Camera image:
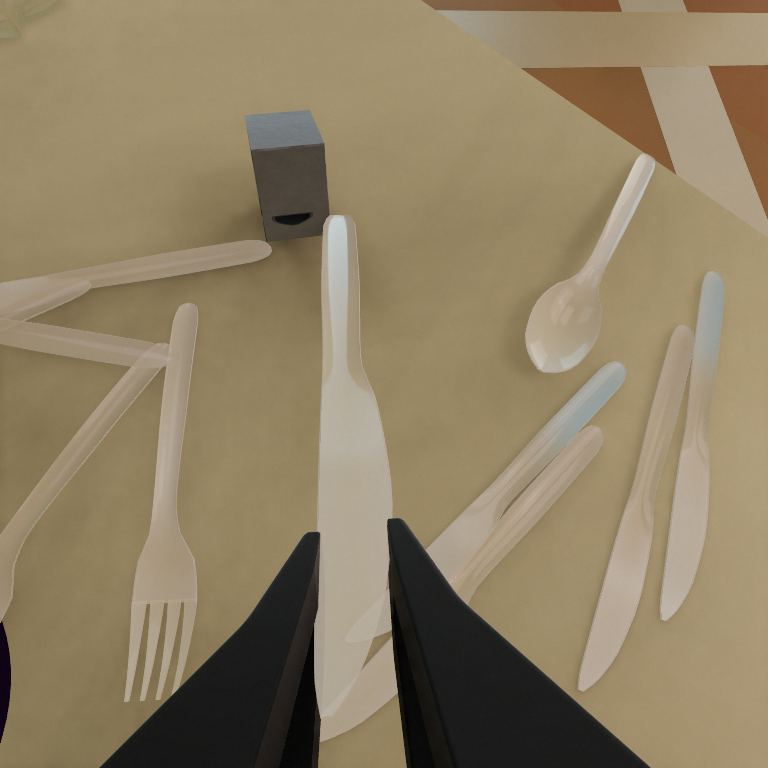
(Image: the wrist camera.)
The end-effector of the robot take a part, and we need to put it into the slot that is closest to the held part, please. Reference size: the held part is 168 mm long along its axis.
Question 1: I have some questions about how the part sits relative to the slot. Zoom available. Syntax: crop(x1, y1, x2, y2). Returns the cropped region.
crop(220, 140, 410, 330)
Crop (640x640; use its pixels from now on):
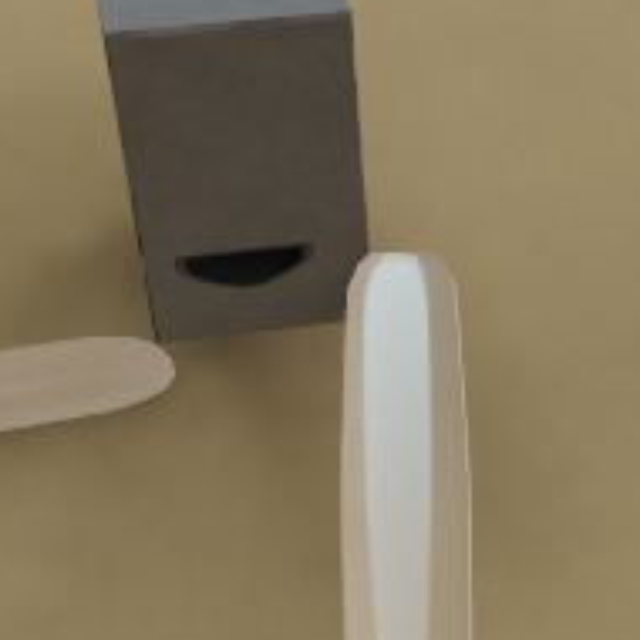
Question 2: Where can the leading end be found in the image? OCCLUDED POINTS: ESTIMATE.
(401, 253)
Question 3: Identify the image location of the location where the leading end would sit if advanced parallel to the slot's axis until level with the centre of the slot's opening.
(399, 249)
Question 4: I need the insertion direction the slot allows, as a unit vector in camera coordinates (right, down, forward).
[-0.24, -0.67, 0.70]
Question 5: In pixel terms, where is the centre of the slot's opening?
(245, 268)
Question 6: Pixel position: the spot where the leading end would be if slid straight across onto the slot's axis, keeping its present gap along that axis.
(247, 273)
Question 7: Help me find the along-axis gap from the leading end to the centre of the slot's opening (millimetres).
1
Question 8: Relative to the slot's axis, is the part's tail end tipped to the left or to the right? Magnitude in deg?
9.2° left
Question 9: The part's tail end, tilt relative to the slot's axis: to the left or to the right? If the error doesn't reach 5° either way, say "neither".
Left
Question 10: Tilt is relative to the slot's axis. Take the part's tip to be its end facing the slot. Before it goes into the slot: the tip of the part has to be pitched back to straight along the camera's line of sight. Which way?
Toward the lens
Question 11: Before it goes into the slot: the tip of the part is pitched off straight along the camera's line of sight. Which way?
Away from the lens
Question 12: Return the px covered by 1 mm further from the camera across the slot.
8.4
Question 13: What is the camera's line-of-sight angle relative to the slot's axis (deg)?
27.1
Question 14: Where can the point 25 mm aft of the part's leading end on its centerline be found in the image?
(405, 367)
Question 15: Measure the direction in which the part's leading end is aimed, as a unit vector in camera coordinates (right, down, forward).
[-0.08, -0.69, 0.72]
